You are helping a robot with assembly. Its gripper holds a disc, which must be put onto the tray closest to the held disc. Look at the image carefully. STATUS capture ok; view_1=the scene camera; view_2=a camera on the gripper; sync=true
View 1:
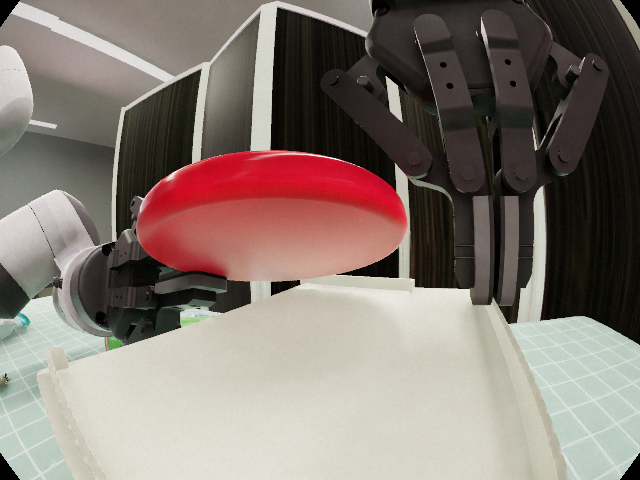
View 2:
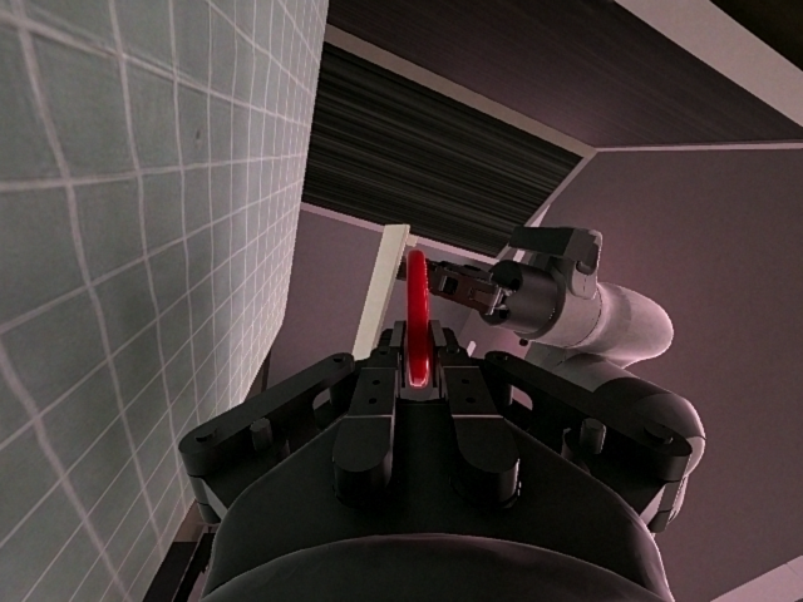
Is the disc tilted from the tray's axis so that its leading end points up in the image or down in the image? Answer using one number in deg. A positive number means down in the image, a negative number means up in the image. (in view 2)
13
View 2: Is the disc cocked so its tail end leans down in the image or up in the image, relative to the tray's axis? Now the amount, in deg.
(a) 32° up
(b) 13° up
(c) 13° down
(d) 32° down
b
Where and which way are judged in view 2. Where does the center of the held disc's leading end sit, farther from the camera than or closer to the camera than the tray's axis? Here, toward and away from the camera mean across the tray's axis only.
Closer
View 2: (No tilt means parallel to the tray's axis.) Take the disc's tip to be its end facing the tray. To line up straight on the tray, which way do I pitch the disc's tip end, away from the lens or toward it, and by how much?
Toward the lens, 18°
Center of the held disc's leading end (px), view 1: (272, 258)
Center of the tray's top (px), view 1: (339, 336)
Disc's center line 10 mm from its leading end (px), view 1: (272, 232)
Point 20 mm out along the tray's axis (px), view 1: (338, 270)
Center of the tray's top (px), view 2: (373, 310)
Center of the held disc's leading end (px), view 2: (408, 318)
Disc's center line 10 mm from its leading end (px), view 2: (422, 317)
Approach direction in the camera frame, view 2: [-0.95, -0.21, -0.24]
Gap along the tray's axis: 21 mm
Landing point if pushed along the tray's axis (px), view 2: (380, 312)
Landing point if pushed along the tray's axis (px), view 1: (275, 314)
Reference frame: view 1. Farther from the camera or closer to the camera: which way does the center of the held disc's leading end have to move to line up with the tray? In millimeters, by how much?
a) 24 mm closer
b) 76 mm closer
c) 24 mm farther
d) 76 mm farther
a
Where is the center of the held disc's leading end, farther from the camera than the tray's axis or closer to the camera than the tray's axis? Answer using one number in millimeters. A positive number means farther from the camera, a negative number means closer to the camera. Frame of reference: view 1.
24
